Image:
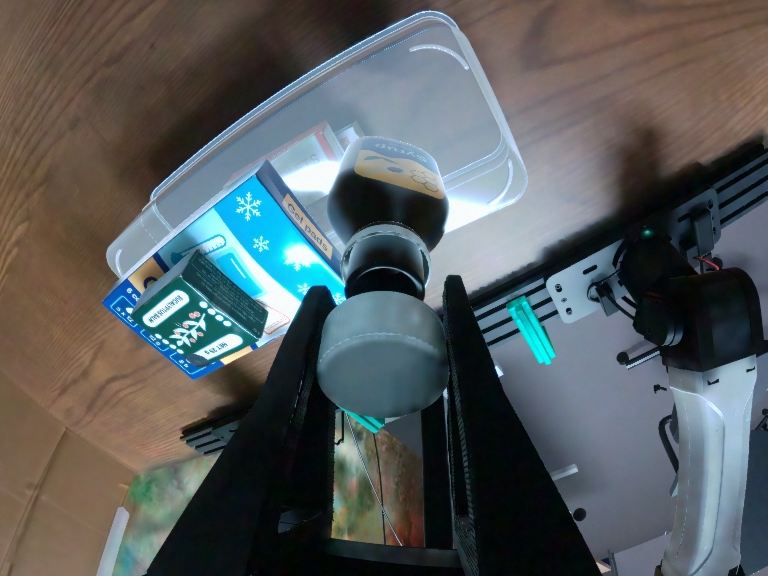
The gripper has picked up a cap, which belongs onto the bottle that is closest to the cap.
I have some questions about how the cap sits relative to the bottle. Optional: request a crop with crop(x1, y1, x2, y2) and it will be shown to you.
crop(280, 130, 560, 410)
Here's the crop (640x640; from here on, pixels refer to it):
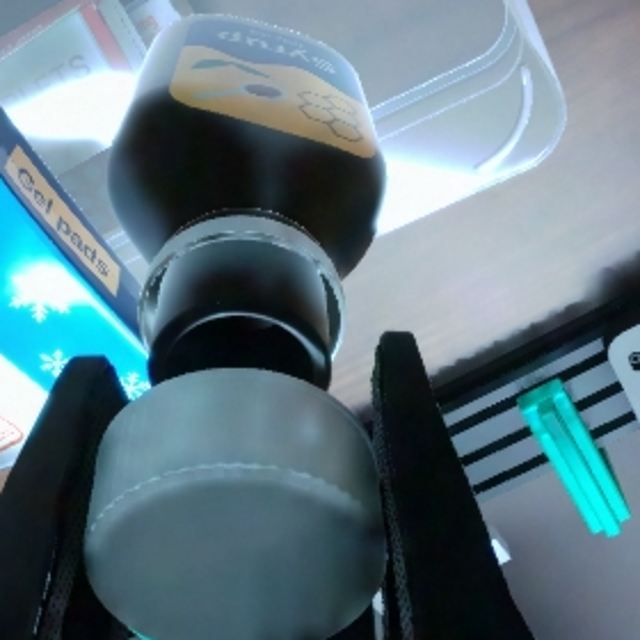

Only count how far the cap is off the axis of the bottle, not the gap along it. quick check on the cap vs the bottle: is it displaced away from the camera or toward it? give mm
toward the camera, 5 mm

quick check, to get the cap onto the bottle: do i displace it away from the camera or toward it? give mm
away from the camera, 5 mm

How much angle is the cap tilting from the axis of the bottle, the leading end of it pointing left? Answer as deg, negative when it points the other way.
0.7

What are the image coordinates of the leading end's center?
[236, 479]

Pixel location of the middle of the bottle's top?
[239, 376]

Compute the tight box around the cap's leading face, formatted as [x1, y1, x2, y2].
[97, 366, 376, 570]

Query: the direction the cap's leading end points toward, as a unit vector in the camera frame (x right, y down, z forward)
[0.01, -0.59, 0.80]

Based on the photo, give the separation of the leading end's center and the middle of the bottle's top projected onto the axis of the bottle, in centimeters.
2.4

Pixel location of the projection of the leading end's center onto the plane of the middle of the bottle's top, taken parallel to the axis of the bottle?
[242, 345]
